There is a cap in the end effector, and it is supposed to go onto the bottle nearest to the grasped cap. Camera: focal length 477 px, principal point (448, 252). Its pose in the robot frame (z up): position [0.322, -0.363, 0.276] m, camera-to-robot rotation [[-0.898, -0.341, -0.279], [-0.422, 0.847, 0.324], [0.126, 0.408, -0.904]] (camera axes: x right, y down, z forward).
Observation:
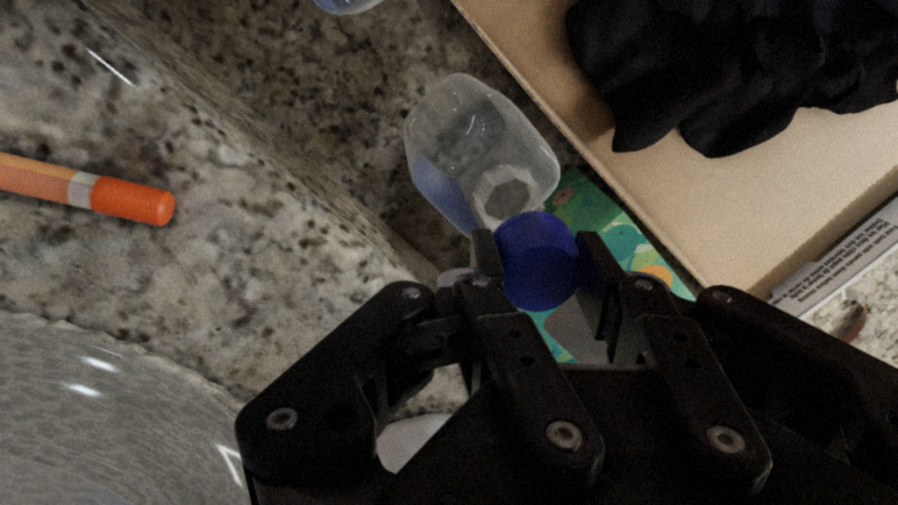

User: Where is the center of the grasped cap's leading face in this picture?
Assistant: (530, 249)
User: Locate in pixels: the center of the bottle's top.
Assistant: (512, 207)
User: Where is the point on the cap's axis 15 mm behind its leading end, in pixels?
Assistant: (537, 270)
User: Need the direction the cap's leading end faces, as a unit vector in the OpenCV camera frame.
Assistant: [-0.02, -0.46, 0.89]
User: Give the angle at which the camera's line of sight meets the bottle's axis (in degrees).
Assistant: 24°
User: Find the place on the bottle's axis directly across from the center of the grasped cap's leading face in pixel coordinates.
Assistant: (525, 223)
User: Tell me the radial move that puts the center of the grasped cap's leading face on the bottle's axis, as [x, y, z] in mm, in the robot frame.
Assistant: [6.8, -8.3, 0.0]
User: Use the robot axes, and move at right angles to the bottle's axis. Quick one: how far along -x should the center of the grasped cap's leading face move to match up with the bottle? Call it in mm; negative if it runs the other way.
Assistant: -6.8
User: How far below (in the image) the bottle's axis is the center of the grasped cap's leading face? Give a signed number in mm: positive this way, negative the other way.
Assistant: 10.4
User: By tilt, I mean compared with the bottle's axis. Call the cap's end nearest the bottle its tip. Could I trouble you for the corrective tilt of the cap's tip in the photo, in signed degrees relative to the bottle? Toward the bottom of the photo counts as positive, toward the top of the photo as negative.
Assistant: +3°
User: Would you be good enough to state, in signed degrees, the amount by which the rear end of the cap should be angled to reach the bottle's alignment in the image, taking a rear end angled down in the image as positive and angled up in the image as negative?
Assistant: -3°
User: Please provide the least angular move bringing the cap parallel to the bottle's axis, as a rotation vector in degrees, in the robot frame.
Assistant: [5, -4, 0]
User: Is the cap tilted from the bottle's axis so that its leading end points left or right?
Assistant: Right
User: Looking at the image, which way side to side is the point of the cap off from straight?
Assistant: Right
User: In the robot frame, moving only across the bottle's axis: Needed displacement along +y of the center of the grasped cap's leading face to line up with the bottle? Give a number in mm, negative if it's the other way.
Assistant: -8.3
